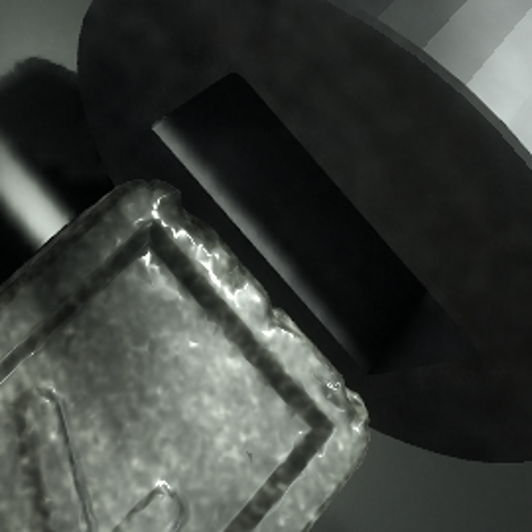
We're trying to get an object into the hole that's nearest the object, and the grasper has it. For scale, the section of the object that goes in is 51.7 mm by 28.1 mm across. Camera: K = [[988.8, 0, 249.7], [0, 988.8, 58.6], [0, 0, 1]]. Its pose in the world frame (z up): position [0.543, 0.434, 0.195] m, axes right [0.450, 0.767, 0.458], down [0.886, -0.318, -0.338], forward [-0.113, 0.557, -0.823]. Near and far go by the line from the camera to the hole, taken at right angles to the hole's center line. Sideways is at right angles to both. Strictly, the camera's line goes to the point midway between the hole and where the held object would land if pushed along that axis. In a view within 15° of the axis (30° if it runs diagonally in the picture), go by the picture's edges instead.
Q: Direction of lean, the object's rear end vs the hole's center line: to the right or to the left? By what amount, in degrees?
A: Left, 1 degree

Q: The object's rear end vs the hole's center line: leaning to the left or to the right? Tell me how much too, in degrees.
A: Left, 1 degree

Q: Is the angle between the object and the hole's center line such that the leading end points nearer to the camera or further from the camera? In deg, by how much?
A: Nearer, 6 degrees

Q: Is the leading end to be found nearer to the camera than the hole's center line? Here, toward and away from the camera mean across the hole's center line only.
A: No

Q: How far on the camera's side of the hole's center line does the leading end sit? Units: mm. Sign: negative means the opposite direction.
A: -12.3

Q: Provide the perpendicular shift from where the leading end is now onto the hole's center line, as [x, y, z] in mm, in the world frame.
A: [-1.7, -0.5, 12.3]

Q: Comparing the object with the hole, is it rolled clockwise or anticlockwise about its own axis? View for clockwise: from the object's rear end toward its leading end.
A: Anticlockwise

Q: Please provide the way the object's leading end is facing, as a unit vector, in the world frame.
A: [-0.28, 0.95, 0.10]

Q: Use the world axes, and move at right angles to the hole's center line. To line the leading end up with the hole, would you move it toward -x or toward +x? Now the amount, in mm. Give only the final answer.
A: -x, 1.7 mm

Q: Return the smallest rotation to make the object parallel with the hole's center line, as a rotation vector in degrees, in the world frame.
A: [-6, -2, 0]

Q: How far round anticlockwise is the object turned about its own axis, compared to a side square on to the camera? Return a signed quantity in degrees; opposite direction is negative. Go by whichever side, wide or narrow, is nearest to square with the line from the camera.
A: -10

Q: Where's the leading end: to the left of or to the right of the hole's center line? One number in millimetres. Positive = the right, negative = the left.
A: -1.3

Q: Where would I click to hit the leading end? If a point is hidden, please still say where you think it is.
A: (240, 295)

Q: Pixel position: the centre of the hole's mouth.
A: (306, 234)

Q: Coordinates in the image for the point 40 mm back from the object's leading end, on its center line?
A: (41, 509)

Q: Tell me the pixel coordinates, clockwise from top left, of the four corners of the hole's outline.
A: (150, 126), (231, 63), (486, 358), (367, 375)

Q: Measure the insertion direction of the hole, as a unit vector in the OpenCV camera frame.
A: [0.61, -0.56, 0.57]

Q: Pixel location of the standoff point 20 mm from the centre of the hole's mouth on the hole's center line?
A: (220, 332)

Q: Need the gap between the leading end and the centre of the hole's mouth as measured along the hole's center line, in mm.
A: 8.4 mm

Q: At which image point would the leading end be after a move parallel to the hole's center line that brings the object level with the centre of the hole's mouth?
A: (273, 257)
